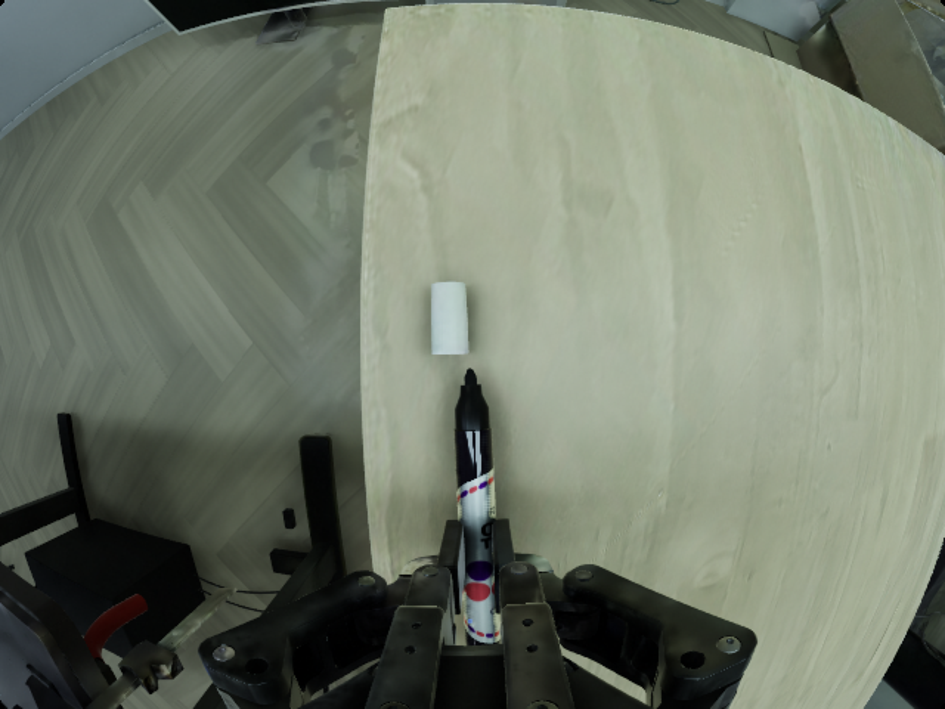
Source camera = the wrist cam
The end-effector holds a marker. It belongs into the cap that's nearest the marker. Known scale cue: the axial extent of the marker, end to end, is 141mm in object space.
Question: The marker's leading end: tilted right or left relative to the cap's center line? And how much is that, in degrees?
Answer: 1° left

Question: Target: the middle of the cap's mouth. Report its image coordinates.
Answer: (450, 353)

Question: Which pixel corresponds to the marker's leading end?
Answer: (470, 367)

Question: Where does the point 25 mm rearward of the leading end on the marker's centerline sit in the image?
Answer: (472, 433)

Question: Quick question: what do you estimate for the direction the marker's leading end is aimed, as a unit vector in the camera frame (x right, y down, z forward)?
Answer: [-0.05, -1.00, 0.07]

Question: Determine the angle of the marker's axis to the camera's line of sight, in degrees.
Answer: 88

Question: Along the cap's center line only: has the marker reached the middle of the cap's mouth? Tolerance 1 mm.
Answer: No

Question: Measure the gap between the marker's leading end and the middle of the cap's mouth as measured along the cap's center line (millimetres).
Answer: 5.5

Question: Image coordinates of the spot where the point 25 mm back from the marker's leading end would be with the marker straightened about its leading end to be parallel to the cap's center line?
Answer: (471, 432)

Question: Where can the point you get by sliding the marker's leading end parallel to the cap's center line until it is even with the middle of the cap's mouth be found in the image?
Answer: (469, 353)

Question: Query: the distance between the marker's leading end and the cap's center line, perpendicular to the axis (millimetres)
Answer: 8.5

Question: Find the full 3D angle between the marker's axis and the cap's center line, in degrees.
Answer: 5
